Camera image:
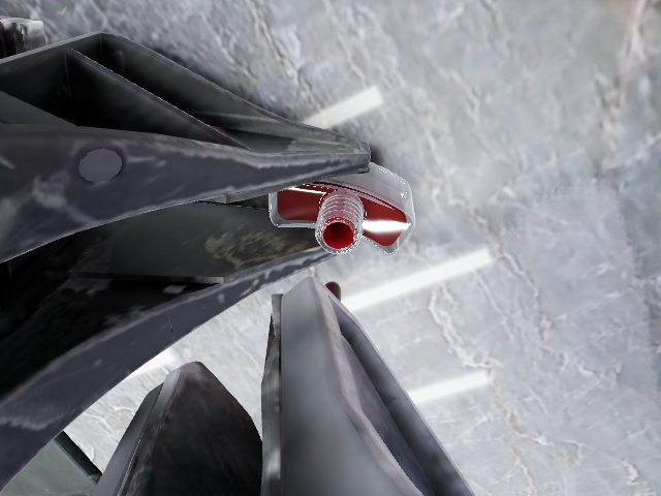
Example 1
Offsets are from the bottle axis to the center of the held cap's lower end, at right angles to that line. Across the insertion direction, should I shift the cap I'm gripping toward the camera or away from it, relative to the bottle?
I should shift it toward the camera.
